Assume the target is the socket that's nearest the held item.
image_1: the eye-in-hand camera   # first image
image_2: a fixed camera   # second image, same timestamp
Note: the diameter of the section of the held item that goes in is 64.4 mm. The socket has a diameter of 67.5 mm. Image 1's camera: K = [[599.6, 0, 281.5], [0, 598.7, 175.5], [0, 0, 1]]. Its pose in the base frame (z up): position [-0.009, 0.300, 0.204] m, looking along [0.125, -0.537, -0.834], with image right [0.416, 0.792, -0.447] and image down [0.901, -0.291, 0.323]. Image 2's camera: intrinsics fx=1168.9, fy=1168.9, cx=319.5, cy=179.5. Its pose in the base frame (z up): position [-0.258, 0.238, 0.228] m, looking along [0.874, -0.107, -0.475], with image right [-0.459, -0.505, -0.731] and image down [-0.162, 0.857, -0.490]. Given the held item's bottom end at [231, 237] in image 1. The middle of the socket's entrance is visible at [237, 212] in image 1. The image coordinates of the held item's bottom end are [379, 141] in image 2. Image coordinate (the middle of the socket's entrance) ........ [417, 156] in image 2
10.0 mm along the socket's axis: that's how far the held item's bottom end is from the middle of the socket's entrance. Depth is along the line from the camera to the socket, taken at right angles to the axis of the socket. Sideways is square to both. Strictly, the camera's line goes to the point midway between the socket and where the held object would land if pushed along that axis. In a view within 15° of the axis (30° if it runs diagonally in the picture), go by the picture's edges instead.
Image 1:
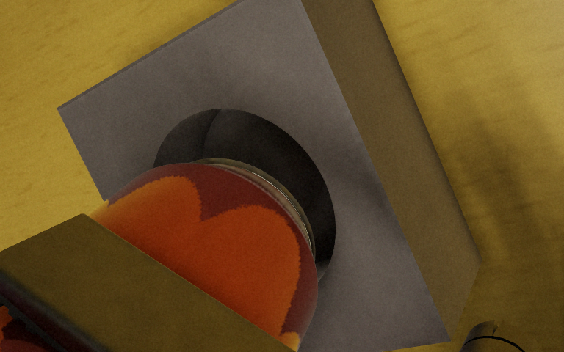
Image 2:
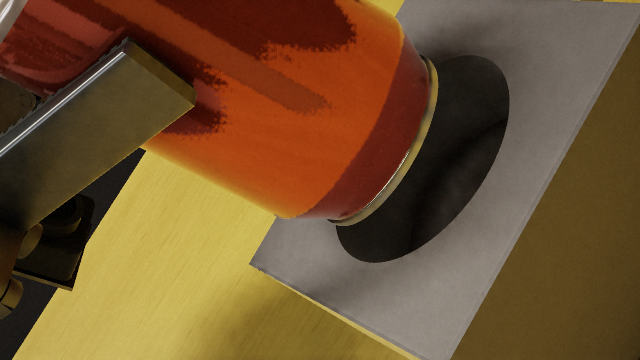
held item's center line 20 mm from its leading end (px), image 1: [203, 274]
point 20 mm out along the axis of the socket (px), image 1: [202, 237]
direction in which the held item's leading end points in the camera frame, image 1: [0.32, -0.41, 0.85]
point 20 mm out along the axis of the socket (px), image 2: [366, 119]
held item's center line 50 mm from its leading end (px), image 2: [229, 57]
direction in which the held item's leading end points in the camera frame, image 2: [0.82, 0.44, 0.37]
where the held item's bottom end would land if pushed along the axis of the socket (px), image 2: [404, 158]
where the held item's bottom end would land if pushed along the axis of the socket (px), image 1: [248, 225]
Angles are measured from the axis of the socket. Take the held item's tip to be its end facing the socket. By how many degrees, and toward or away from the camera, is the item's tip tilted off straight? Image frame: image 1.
3 degrees, away from the camera.
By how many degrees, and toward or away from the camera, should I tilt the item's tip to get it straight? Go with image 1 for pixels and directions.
3 degrees, toward the camera.
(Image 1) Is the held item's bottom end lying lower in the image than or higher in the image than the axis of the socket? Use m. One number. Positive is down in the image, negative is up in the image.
0.0054
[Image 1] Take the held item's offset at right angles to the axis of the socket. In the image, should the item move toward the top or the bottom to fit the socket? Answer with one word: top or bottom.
top
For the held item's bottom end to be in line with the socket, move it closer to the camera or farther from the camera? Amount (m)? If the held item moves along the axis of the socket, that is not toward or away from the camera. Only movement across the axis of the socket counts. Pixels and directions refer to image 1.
farther, 0.0004 m
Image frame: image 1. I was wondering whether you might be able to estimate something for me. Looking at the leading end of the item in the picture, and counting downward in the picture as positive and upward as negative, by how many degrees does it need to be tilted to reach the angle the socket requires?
+8°
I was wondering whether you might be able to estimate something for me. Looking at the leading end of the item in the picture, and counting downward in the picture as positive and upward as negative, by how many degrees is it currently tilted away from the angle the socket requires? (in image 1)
-8°
